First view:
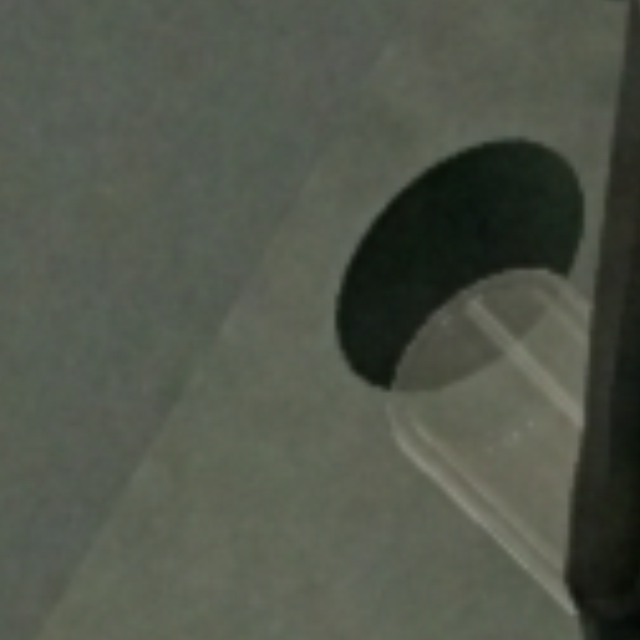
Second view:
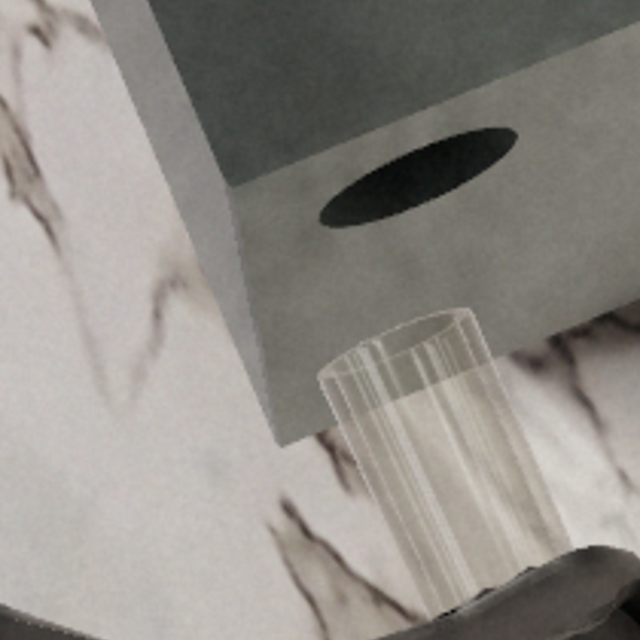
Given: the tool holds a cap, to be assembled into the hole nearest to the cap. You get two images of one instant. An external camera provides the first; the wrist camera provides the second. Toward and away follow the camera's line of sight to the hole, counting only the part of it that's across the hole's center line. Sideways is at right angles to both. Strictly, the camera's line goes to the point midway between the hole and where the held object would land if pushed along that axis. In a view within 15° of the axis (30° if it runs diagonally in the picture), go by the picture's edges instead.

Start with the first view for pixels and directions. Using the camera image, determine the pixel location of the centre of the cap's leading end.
(484, 363)
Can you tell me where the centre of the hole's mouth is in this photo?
(460, 266)
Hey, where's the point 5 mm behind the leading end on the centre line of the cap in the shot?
(546, 426)
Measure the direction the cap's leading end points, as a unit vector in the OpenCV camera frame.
[-0.52, -0.55, 0.65]
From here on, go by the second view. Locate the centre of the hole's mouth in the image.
(418, 178)
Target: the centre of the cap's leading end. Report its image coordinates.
(394, 343)
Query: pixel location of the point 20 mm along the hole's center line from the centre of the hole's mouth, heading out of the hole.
(548, 467)
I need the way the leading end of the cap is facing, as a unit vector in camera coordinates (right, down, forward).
[-0.39, -0.88, 0.27]
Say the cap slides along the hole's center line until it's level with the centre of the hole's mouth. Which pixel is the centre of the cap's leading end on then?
(337, 214)
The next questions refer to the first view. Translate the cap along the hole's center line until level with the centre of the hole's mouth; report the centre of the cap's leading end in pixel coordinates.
(372, 256)
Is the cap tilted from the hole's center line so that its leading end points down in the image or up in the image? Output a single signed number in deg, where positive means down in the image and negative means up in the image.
-1
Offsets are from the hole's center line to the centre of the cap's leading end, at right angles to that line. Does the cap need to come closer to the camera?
No.
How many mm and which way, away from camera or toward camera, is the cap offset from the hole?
5.1 mm toward the camera.
